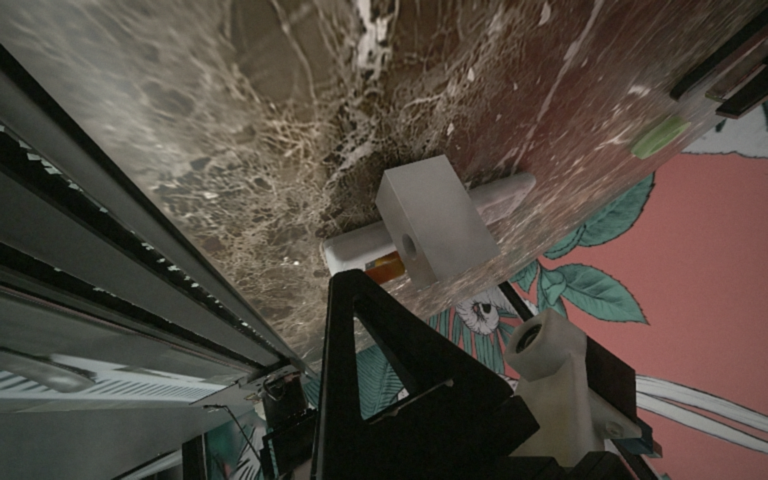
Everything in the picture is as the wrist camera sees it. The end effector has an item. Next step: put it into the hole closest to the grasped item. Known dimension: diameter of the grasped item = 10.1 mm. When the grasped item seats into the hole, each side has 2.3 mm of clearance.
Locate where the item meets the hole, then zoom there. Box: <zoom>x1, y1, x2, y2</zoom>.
<zoom>350, 210, 450, 310</zoom>
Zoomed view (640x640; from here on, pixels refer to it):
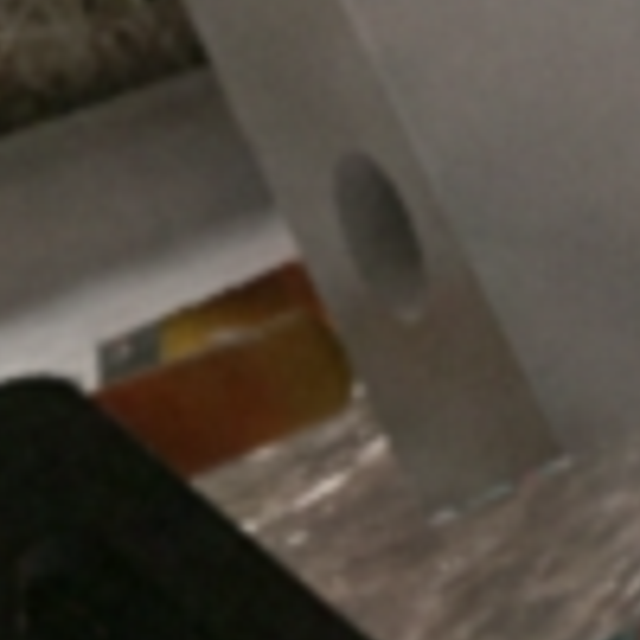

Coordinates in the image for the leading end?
(329, 358)

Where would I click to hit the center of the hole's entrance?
(378, 235)

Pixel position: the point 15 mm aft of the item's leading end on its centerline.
(193, 414)

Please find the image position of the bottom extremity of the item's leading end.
(350, 410)

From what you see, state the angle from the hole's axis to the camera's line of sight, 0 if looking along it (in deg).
68

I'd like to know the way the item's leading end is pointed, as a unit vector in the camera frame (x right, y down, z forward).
[0.81, -0.26, 0.52]

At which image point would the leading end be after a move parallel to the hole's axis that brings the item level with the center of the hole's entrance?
(345, 352)

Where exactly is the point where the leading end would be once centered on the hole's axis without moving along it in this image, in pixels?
(360, 242)

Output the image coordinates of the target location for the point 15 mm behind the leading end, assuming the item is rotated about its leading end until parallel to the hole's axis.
(179, 419)

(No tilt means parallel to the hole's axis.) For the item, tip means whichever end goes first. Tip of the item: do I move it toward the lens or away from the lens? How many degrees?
Toward the lens, 14°

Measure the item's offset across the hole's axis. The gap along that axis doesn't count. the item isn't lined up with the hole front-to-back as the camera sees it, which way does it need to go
forward, toward the camera

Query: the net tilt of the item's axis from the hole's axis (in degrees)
14
